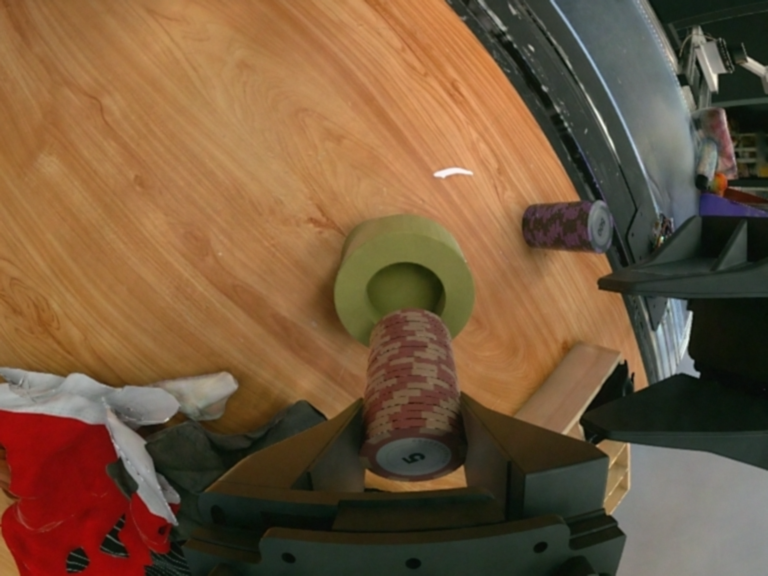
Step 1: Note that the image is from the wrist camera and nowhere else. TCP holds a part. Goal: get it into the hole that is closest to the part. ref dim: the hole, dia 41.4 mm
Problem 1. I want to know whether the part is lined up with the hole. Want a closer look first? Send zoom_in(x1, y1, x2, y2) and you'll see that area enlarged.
zoom_in(240, 240, 520, 520)
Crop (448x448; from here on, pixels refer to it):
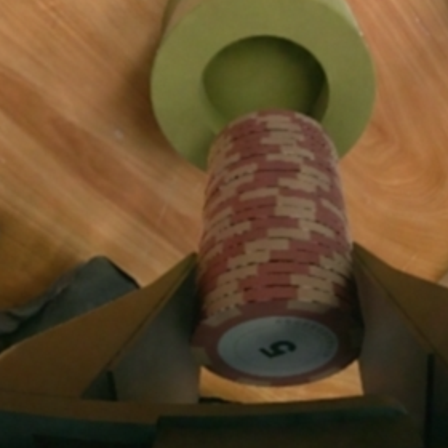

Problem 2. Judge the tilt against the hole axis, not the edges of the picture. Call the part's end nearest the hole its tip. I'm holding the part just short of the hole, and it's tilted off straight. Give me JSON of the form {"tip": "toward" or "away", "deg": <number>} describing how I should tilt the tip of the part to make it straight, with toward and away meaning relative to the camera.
{"tip": "away", "deg": 4.8}

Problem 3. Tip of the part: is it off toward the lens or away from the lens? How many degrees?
Toward the lens, 4.8°

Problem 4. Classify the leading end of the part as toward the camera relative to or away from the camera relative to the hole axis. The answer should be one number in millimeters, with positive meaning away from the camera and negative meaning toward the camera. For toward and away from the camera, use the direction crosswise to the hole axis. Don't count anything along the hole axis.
16.8

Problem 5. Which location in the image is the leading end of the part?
x=272, y=161

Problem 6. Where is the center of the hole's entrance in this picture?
x=263, y=96

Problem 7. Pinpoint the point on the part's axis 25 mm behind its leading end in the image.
x=274, y=219

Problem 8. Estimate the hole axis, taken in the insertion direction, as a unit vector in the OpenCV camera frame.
[0.04, -0.44, 0.90]

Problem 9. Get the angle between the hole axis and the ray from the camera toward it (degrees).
28.3

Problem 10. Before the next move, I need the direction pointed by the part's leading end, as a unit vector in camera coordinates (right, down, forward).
[0.04, -0.52, 0.86]

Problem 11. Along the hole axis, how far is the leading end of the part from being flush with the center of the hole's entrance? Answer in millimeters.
10.9 mm

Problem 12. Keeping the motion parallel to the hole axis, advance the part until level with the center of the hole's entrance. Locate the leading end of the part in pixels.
x=272, y=142

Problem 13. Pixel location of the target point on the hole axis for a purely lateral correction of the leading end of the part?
x=264, y=114

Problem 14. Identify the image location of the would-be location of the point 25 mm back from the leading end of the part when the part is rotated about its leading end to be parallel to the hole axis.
x=274, y=214
